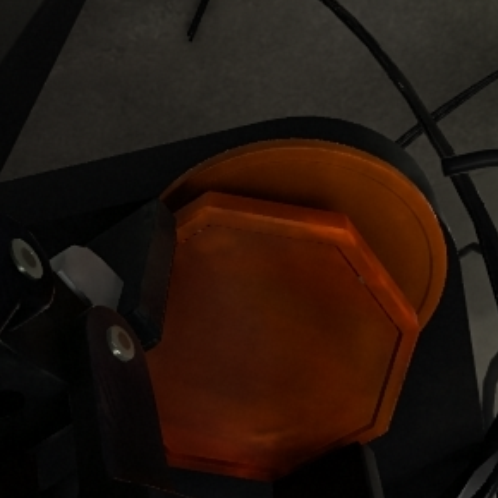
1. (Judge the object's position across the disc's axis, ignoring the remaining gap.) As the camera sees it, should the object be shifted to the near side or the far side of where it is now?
the near side
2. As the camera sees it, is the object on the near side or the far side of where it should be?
the far side
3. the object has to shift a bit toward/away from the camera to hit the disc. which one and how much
toward, 6 mm
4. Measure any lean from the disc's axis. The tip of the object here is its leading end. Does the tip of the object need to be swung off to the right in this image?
No.
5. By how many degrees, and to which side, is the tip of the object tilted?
3° to the right
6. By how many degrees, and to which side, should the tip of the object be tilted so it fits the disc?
3° to the left
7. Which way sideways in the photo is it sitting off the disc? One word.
left
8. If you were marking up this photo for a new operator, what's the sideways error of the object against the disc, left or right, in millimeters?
Left, 9 mm
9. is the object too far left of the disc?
yes
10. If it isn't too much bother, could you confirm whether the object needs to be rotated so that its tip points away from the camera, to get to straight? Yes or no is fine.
No
